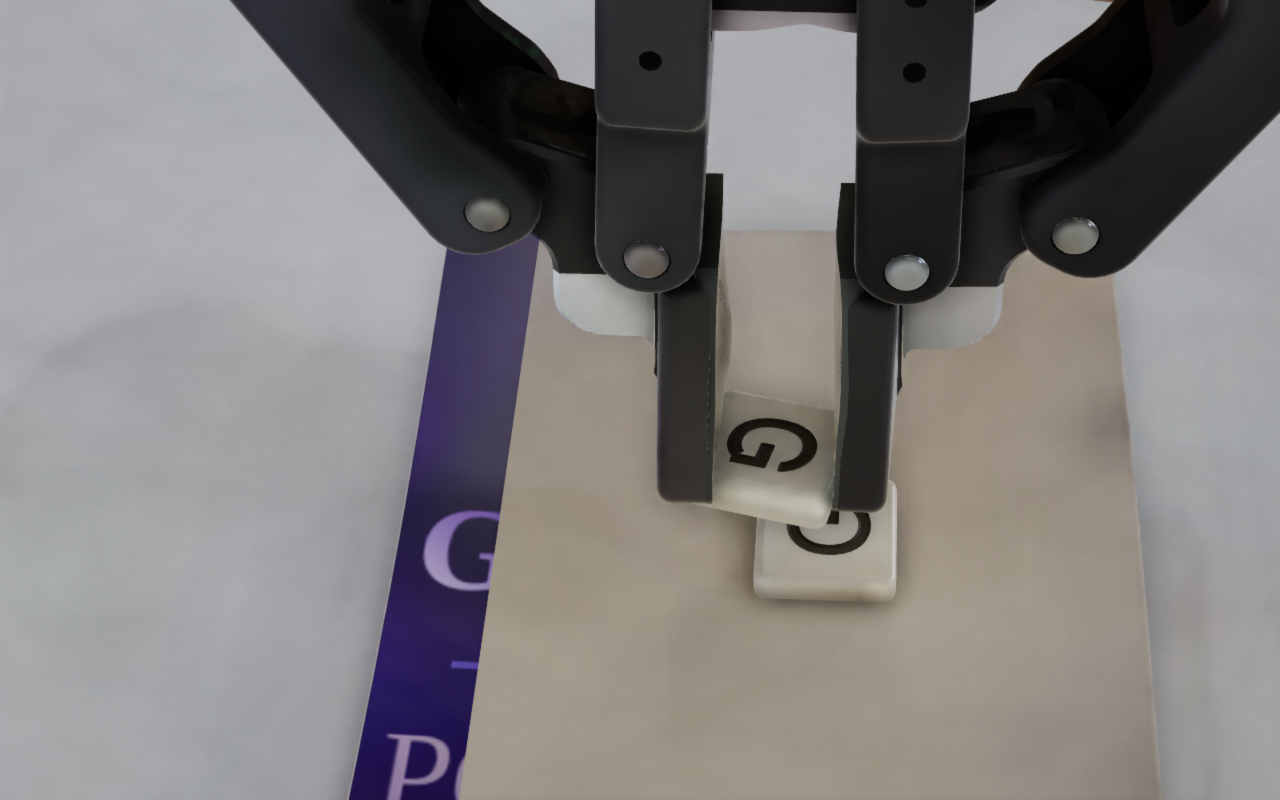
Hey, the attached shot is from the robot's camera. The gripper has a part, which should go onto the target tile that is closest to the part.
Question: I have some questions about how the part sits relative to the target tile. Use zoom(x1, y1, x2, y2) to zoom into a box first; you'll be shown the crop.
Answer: zoom(500, 320, 940, 760)
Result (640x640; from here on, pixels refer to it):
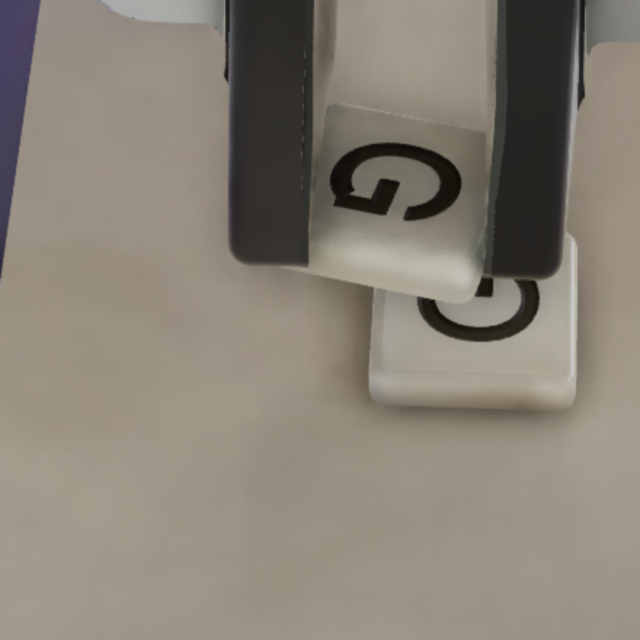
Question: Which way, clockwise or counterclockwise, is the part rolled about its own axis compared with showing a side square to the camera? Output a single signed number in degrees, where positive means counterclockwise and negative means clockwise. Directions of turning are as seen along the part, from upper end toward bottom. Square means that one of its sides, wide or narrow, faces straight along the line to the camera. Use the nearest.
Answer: -15
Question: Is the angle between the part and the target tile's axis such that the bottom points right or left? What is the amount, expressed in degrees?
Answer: Left, 1°
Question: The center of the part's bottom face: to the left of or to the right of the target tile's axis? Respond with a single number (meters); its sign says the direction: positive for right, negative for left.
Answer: -0.0075
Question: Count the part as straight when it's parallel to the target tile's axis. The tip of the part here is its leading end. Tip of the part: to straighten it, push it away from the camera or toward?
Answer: Away
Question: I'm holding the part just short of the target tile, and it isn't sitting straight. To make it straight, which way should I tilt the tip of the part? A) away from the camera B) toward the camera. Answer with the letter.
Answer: A
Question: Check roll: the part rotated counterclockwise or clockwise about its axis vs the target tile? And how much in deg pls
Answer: Clockwise, 14°
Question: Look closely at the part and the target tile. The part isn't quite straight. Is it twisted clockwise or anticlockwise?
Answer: clockwise
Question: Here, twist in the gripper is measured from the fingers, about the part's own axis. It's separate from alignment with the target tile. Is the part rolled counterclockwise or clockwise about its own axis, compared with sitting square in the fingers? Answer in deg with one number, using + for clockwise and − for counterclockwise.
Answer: 14
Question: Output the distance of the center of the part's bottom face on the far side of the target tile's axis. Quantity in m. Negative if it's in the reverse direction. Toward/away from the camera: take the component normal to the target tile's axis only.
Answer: -0.0025
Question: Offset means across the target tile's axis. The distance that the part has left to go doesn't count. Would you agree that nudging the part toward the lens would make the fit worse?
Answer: Yes
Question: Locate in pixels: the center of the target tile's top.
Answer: [474, 301]
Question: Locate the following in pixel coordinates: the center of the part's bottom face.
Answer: [394, 220]
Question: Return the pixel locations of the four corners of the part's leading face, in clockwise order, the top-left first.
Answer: [324, 137], [524, 177], [470, 309], [261, 265]
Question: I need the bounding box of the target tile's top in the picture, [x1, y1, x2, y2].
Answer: [367, 219, 578, 387]
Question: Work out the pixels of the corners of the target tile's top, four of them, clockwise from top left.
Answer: [376, 219], [578, 226], [577, 387], [367, 379]
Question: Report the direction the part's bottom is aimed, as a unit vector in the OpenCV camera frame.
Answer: [0.01, 0.79, 0.62]
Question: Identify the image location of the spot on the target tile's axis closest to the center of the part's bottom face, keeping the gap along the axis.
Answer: [477, 200]
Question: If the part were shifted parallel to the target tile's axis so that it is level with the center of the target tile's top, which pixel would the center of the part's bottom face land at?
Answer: [395, 321]
